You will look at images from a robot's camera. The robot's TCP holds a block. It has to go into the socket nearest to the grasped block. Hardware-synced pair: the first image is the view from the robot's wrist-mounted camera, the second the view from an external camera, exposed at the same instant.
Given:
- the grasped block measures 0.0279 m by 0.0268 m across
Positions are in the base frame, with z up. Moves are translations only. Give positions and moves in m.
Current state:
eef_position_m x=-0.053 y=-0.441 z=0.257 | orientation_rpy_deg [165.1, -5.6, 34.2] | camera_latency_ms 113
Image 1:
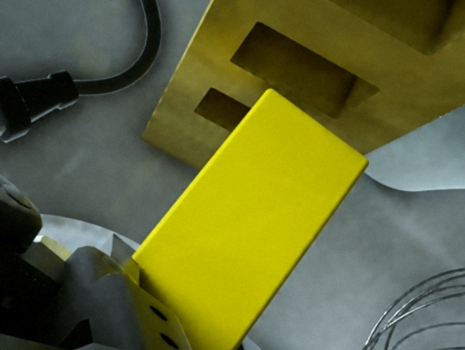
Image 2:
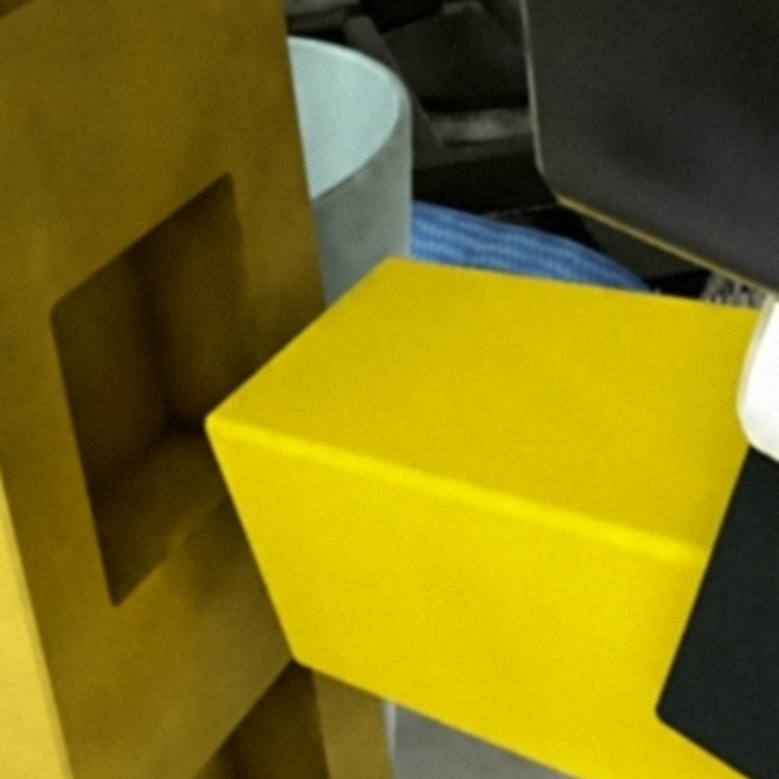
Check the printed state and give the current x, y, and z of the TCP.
x=-0.053 y=-0.441 z=0.257
